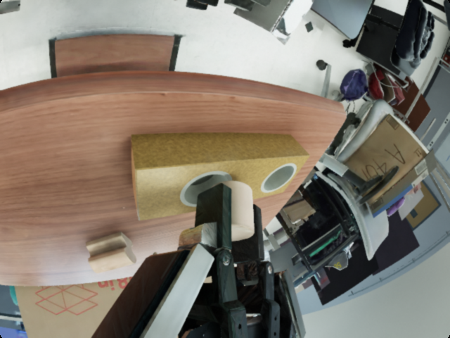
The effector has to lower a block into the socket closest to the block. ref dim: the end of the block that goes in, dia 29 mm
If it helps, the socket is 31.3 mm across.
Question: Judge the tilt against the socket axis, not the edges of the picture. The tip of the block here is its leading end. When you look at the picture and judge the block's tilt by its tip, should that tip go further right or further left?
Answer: The tip should go further left.
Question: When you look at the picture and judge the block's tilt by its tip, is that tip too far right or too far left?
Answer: The tip is too far right.
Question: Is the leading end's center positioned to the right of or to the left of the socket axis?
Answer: right
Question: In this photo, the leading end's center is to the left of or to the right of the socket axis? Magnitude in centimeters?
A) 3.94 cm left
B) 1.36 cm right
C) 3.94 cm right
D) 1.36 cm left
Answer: B
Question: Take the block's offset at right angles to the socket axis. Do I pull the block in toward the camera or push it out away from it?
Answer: Pull it in toward the camera, 5.3 mm.
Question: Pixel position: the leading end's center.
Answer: (230, 192)
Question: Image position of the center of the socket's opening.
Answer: (206, 190)
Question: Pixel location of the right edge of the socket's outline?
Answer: (227, 179)
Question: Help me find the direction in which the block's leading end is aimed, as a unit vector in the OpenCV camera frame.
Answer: [0.02, -0.78, 0.63]
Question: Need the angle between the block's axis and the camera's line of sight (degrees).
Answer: 58 degrees
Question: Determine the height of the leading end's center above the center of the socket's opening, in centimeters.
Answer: 0.66 cm
